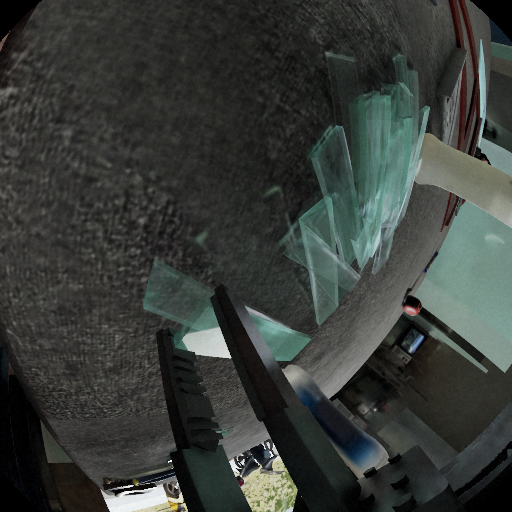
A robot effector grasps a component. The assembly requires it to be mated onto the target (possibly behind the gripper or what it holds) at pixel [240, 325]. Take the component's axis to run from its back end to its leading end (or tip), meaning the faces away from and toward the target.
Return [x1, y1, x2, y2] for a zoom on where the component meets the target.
[70, 140, 330, 400]
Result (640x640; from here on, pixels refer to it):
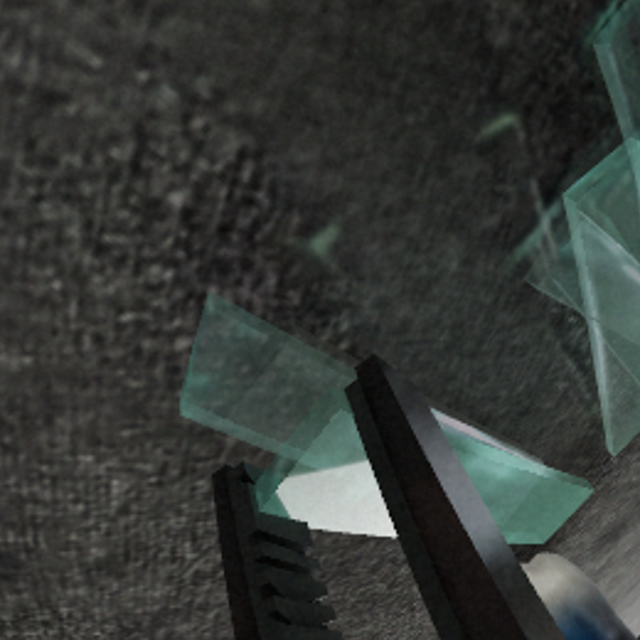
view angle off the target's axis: 58°
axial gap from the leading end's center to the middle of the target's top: 0.020 m
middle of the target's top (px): [420, 455]
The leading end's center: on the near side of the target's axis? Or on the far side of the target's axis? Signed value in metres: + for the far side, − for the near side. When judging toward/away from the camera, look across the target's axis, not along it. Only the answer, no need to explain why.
-0.004
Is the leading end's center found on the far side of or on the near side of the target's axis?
near side
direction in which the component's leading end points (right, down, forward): [-0.58, -0.53, 0.62]
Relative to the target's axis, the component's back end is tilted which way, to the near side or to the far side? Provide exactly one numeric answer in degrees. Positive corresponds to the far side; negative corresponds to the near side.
4
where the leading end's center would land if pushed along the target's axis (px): [429, 437]
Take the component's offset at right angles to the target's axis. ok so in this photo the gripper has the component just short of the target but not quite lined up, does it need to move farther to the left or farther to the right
farther to the left
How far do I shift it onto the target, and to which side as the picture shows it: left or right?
5 mm to the left
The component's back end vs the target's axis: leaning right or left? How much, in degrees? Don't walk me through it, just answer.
0°
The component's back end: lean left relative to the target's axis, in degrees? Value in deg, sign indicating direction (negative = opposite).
0
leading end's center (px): [476, 493]
